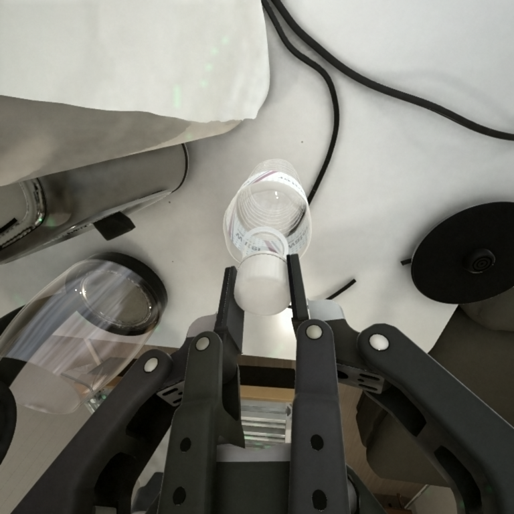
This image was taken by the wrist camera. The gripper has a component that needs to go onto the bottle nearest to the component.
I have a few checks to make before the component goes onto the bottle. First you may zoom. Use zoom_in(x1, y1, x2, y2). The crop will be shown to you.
zoom_in(210, 200, 310, 300)
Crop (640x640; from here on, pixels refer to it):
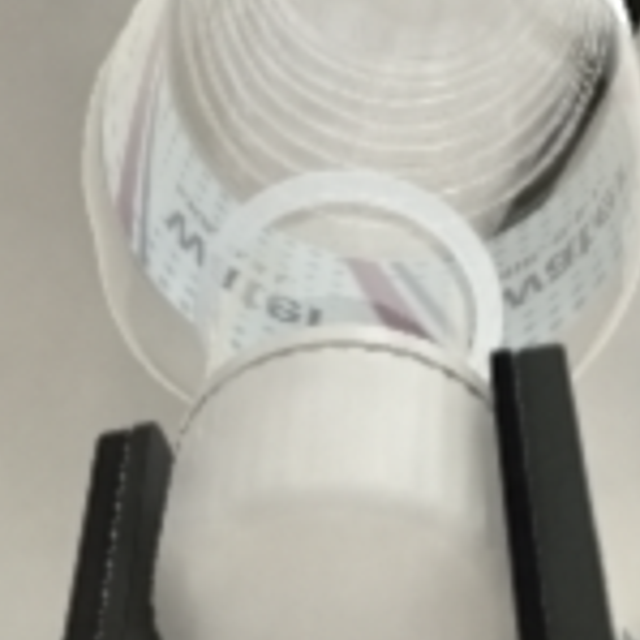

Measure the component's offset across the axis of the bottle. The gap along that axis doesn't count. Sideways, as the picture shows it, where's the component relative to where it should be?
Too far right

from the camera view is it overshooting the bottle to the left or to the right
to the right

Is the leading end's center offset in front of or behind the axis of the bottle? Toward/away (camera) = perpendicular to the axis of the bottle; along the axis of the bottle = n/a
behind

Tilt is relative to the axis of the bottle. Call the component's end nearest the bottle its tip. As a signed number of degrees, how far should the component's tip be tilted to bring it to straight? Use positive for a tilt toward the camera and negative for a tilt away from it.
-5°

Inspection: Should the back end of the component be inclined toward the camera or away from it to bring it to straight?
The back end should be inclined 5° toward the camera.
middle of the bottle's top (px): [334, 413]
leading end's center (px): [347, 465]
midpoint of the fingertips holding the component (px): [350, 474]
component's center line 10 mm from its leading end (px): [342, 549]
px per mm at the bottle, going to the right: 12.1
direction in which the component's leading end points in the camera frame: [0.06, -0.58, 0.81]
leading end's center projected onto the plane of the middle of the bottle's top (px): [351, 434]
